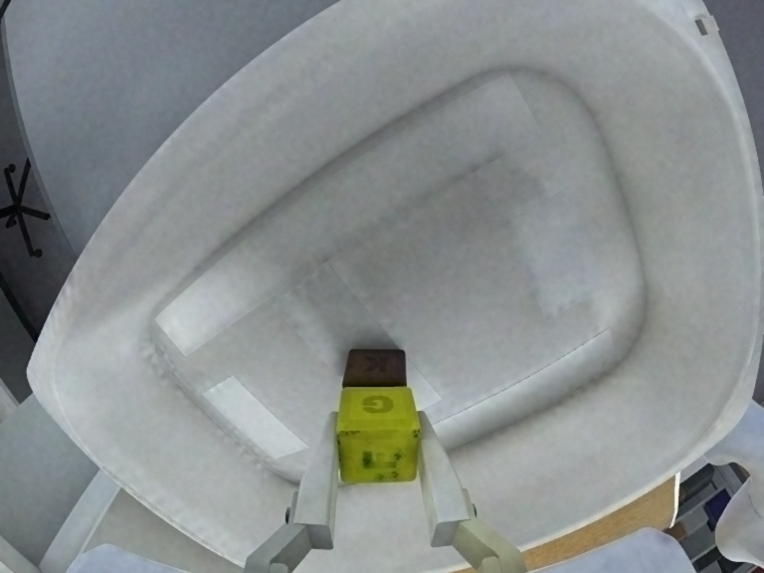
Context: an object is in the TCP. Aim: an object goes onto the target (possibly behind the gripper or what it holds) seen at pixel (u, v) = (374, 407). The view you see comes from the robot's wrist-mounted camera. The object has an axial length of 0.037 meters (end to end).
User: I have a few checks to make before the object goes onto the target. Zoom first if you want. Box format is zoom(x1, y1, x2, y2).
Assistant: zoom(280, 340, 440, 500)
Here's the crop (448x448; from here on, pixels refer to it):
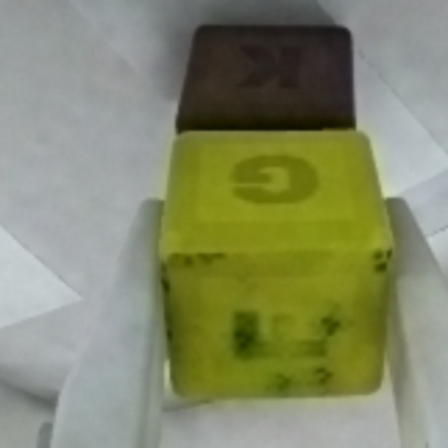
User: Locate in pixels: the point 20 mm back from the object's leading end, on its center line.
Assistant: [274, 269]
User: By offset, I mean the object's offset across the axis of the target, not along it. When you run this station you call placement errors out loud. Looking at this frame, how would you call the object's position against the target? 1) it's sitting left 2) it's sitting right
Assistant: 2
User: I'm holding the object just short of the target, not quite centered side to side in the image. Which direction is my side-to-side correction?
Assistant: Leftward.
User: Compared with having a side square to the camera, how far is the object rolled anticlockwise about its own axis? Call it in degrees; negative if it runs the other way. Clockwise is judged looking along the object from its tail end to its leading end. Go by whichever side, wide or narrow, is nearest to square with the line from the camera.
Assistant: -2
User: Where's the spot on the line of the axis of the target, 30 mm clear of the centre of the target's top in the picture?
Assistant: [257, 298]
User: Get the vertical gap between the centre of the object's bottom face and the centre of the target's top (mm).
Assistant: 12.6 mm
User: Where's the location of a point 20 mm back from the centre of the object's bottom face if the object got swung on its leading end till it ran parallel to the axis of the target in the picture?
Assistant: [265, 283]
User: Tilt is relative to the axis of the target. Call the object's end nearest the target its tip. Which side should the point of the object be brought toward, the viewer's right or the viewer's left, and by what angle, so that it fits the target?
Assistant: The viewer's right, 4°
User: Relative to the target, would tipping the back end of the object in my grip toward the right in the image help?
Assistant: No
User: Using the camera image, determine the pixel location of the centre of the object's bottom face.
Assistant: [271, 205]
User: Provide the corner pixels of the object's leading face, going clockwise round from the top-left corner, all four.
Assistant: [174, 127], [367, 125], [359, 272], [182, 275]
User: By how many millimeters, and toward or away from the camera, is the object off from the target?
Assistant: 7.8 mm toward the camera.
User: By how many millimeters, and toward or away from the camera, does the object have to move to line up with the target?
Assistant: 7.8 mm away from the camera.
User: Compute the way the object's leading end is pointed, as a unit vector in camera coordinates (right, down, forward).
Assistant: [-0.04, -0.24, 0.97]
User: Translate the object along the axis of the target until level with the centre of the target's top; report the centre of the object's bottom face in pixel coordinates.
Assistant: [274, 161]
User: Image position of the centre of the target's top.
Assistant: [266, 188]
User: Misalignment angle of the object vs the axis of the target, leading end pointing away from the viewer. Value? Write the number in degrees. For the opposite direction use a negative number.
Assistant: 10
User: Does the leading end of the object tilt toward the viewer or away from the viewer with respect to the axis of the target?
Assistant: Away
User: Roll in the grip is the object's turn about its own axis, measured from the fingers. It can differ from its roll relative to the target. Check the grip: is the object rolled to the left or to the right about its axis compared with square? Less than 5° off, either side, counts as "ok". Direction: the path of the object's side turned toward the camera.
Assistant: ok
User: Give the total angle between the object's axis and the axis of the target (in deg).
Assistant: 11°
